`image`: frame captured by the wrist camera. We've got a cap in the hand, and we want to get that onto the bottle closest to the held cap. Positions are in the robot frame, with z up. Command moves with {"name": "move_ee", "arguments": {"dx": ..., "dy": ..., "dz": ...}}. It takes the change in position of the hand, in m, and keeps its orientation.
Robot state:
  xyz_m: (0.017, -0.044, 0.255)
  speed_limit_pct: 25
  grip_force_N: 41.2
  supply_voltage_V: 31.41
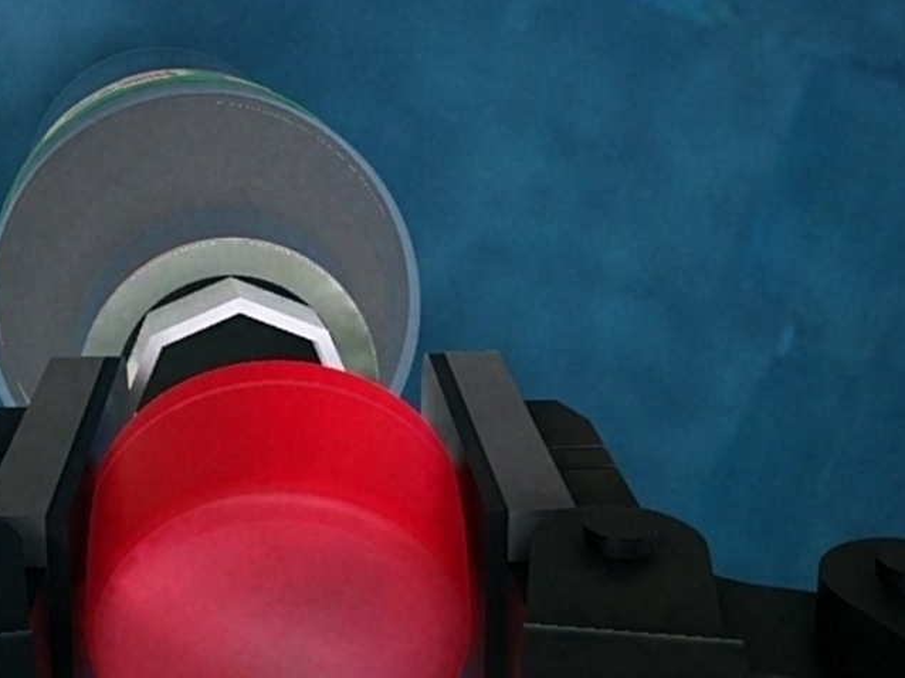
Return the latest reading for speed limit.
25%
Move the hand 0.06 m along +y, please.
{"name": "move_ee", "arguments": {"dx": 0.000, "dy": 0.060, "dz": 0.000}}
